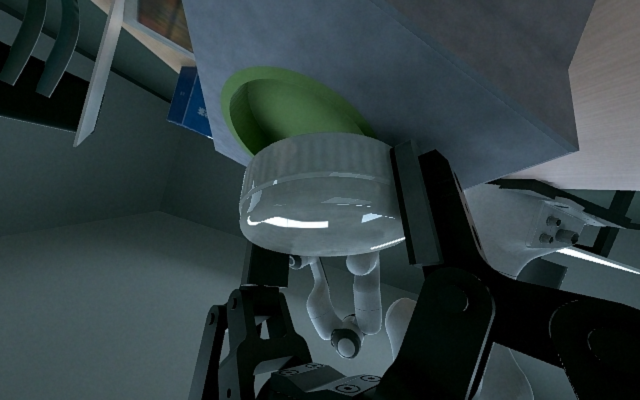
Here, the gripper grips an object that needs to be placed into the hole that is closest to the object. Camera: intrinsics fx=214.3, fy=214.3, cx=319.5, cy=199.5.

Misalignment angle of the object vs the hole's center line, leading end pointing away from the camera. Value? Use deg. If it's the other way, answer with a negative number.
8
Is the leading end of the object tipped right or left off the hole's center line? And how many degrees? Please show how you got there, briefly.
Leading end at (326, 187)
20 mm back along its center line: (327, 230)
If it were straight, that would be at (308, 227)
The difference has a component of 17.4 px right
At about 2.41 px/mm, that's 17.4 / 2.41 = 7.2 mm
Its tail end leans asin(7.2 / 20) = 21° that way, so its leading end points left
Answer: Left, 21°
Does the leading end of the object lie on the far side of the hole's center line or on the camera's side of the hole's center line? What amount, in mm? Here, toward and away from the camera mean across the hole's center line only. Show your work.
Leading end at (326, 187), hole at (299, 151)
Gap along the axis ≈ 14.6 mm
Pushed straight in, it lands at (337, 162)
Its miss has a component of 7.5 px towards the camera
Scale that way ≈ 1.15 px/mm
Offset = 7.5 / 1.15 = 6.5 mm
Answer: Camera's side, 6.5 mm
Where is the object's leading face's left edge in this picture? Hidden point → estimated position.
(244, 174)
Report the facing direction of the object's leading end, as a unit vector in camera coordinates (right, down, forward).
[-0.01, -0.89, 0.45]
